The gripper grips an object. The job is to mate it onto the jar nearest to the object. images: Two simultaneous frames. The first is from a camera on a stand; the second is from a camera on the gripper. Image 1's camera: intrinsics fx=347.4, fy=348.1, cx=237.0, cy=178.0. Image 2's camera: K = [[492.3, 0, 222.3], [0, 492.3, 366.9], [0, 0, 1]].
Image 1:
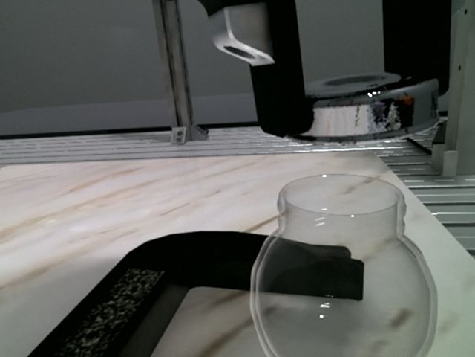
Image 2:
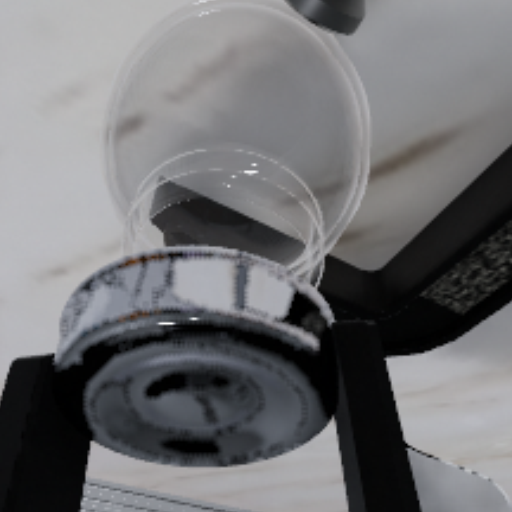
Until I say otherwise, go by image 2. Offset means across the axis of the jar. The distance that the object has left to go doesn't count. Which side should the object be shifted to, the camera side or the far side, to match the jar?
The far side, 7 mm.

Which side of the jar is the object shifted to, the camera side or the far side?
The camera side, 7 mm.

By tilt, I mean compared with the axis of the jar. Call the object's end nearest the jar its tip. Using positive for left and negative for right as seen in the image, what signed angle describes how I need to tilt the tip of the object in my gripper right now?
-4°

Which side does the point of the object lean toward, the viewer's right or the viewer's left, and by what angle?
The viewer's left, 4°

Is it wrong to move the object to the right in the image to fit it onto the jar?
No
